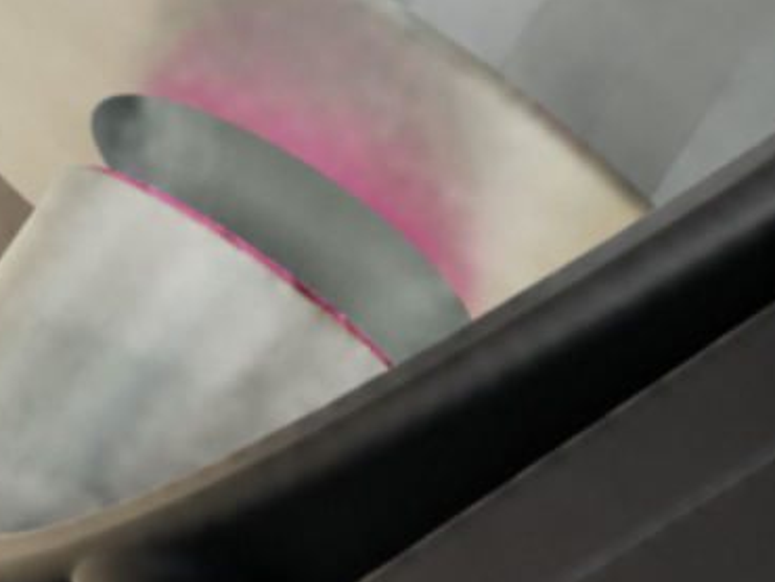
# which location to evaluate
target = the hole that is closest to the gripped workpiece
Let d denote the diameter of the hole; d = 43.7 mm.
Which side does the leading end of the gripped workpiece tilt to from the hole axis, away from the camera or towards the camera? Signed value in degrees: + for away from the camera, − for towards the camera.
-6
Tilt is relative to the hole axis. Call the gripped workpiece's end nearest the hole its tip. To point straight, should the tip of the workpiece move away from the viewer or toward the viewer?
away
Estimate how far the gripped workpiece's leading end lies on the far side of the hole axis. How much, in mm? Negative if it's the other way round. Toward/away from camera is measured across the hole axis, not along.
+3.7
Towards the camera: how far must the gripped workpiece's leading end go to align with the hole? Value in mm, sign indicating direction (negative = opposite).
+3.7
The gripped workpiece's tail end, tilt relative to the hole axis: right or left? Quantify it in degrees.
left, 1°
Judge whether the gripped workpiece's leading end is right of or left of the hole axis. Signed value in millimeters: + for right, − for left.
-0.1
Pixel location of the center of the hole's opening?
(278,242)
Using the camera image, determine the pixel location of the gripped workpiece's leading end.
(245,289)
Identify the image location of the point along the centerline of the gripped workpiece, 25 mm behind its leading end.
(99,494)
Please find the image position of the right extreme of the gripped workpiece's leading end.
(422,413)
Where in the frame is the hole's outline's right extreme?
(466,368)
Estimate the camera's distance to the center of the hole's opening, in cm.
15.2 cm
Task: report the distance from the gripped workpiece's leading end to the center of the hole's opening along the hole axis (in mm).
4.6 mm
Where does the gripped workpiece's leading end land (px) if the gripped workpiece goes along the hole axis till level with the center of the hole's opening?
(270,251)
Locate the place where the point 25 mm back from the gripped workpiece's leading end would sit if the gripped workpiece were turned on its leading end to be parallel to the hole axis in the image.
(105,497)
